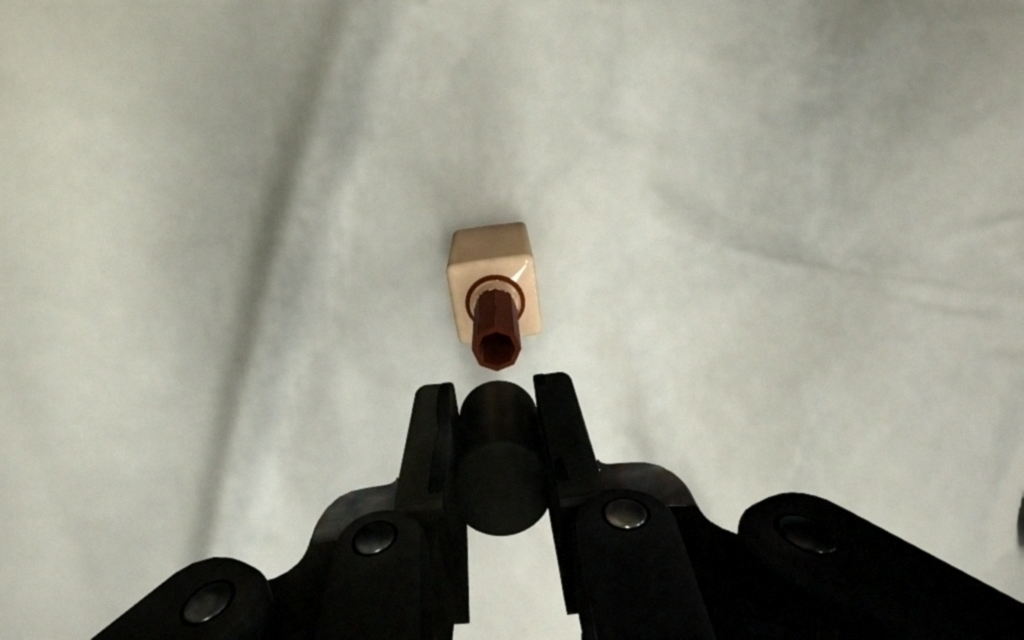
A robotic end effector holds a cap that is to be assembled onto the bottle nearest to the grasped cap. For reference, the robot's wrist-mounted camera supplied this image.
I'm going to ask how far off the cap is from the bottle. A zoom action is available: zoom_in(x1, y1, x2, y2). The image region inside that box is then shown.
zoom_in(300, 220, 680, 600)
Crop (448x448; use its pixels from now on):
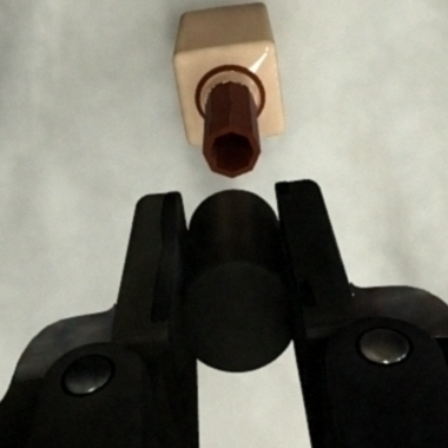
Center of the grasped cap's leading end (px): (234, 233)
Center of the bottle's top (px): (231, 152)
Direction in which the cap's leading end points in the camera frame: [-0.03, -0.18, 0.98]
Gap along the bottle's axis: 29.1 mm
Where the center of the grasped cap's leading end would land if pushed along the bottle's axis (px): (232, 162)
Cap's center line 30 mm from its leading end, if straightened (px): (237, 343)
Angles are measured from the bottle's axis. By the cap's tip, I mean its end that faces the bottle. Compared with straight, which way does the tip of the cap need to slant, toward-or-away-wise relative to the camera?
Toward the camera
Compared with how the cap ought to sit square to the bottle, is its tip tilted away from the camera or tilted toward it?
Away from the camera
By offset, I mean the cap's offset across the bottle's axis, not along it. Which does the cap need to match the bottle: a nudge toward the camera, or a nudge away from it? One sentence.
It needs a nudge toward the camera.
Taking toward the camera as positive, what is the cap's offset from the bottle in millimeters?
-2.4 mm
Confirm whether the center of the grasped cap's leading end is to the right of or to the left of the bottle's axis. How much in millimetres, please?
0.0 mm
